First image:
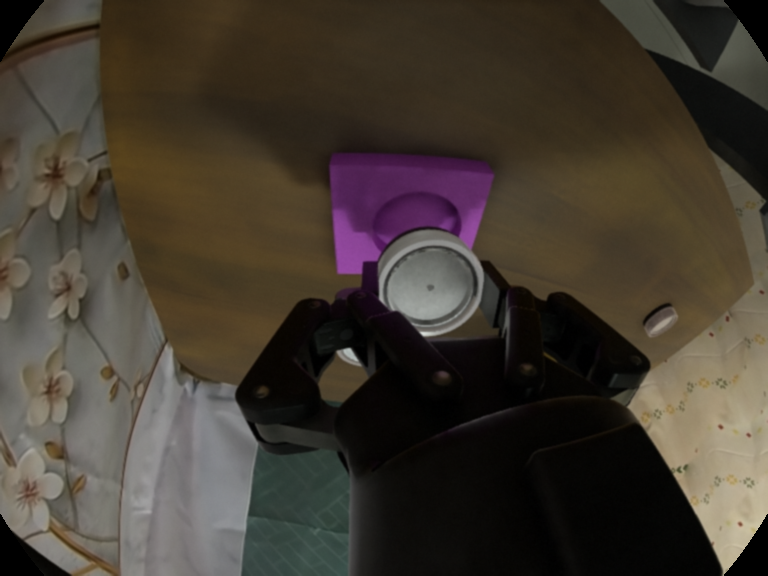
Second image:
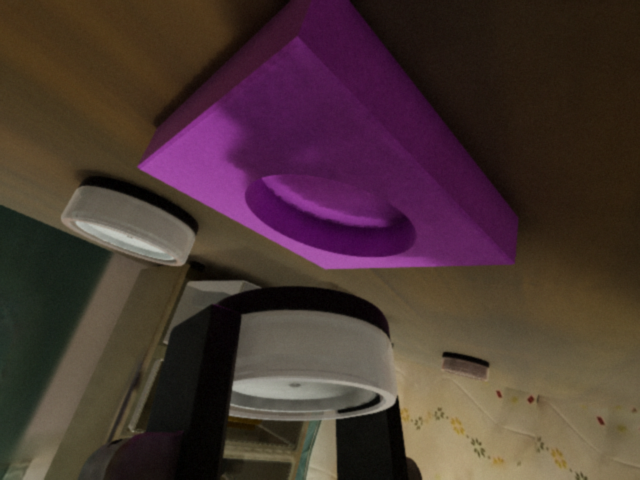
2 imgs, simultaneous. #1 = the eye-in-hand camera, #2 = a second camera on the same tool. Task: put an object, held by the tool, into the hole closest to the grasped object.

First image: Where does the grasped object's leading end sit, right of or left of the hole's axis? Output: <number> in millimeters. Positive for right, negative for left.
0.6
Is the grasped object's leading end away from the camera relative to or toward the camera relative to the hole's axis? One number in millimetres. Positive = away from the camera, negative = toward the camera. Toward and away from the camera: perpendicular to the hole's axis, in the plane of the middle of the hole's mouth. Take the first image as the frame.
2.6
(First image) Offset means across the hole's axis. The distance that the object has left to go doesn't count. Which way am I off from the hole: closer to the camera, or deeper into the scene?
Deeper into the scene.
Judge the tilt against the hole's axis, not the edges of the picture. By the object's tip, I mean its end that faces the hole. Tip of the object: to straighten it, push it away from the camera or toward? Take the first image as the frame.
Toward
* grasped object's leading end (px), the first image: (424, 273)
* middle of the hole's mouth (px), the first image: (416, 230)
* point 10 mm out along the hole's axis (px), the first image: (418, 240)
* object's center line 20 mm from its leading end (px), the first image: (430, 289)
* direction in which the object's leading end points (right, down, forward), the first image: [-0.04, -0.47, 0.88]
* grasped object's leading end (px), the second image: (297, 327)
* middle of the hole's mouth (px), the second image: (328, 223)
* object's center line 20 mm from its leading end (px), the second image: (294, 393)
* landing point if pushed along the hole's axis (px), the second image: (325, 226)
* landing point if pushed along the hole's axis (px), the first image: (418, 233)
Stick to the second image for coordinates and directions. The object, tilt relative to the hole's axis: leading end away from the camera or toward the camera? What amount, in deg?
away, 17.2 deg
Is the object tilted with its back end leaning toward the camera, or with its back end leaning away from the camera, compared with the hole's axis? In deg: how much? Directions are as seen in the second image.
toward, 17.2 deg
